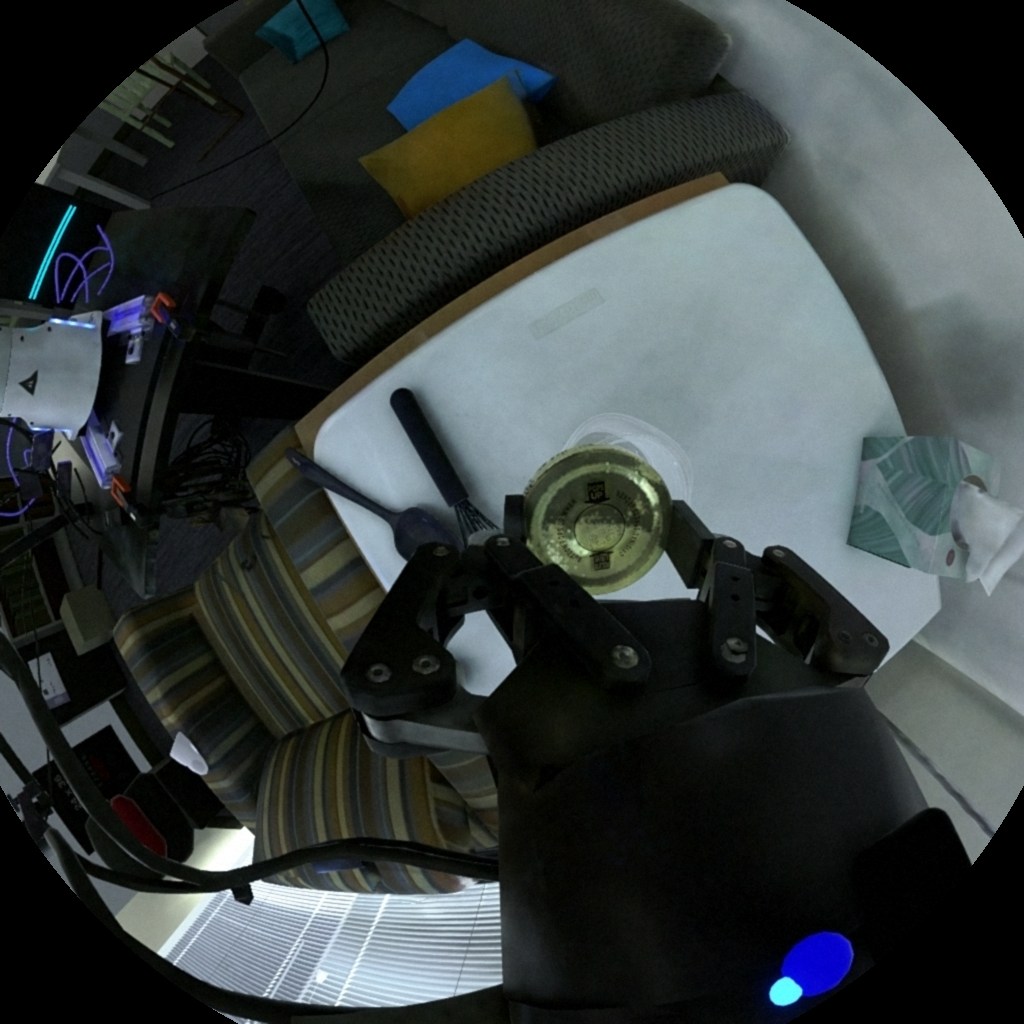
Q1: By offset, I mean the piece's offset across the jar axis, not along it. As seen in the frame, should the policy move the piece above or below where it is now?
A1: Above
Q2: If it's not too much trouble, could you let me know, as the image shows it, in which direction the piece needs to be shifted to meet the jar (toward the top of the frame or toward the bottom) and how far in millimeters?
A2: Toward the top of the frame, 7.3 mm
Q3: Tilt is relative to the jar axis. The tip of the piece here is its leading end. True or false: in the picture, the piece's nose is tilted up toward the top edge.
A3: True
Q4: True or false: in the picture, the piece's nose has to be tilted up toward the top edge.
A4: False
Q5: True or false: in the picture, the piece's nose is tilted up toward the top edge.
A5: True
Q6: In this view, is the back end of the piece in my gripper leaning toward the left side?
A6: No
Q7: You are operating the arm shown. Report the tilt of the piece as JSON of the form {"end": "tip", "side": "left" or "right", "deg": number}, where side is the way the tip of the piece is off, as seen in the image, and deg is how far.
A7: {"end": "tip", "side": "left", "deg": 8.0}
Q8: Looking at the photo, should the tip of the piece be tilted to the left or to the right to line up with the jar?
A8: To the right.
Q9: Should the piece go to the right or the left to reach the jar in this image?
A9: The right
